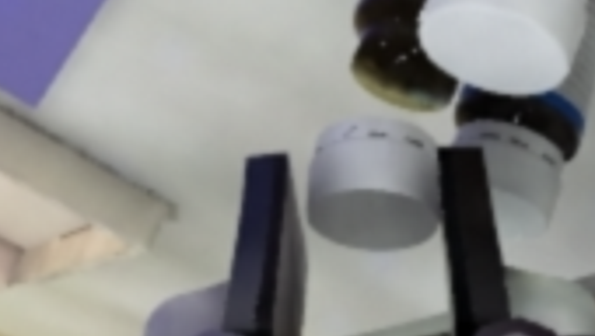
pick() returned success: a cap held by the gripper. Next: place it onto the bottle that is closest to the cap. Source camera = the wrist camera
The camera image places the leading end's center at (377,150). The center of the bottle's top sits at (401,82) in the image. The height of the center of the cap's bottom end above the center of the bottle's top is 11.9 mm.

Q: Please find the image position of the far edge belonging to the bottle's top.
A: (392,105)
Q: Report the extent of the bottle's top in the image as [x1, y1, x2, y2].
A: [350, 50, 453, 111]
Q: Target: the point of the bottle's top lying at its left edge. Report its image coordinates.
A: (350,63)
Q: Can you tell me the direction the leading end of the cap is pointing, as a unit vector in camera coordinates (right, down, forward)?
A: [0.10, -0.82, 0.57]
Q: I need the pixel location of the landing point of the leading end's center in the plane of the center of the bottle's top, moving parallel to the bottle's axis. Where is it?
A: (399,91)
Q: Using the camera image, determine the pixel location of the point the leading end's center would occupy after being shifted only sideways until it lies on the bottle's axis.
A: (378,142)
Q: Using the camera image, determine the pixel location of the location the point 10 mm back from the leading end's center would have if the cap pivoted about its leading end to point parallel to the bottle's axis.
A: (357,202)
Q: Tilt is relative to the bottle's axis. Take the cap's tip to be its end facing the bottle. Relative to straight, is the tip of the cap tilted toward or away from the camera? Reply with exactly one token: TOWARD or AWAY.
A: AWAY
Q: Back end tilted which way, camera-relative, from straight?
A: Toward the camera.
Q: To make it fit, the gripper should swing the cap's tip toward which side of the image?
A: Right
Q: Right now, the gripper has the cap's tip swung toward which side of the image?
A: Left
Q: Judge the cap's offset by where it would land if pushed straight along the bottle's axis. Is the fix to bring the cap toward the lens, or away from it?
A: Toward the lens, 3 mm.
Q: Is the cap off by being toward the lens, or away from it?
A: Away from the lens, 3 mm.
